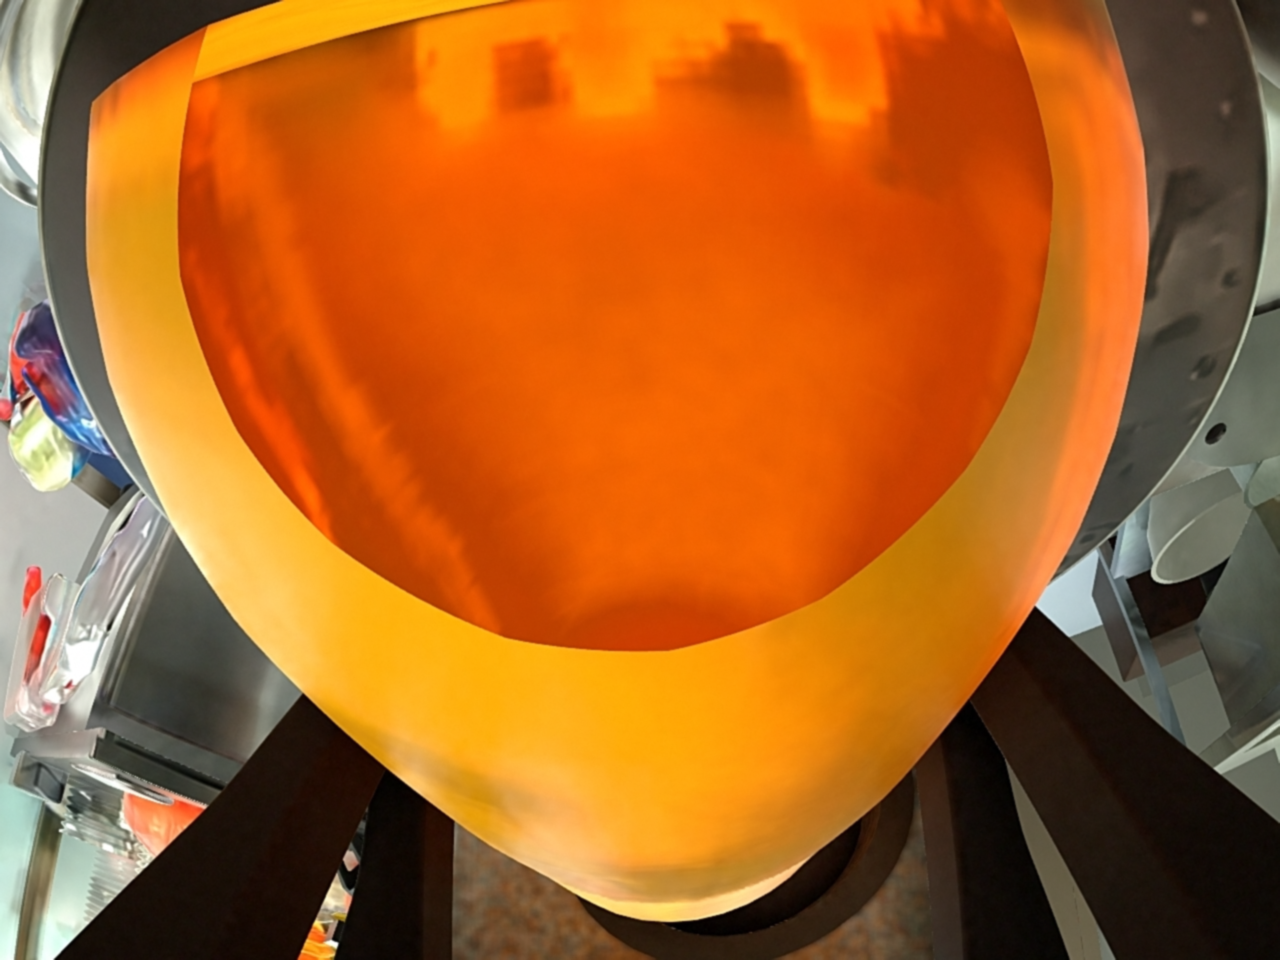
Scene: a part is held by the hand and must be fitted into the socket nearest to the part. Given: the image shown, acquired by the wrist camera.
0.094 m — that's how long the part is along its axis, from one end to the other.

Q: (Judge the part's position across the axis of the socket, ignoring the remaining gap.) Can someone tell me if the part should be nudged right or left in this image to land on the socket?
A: It should be nudged right.

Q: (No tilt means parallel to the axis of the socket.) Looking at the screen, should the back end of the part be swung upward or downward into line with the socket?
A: downward

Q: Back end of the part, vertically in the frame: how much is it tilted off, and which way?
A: 8°, up

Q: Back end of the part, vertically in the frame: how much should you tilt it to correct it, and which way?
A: 8°, down
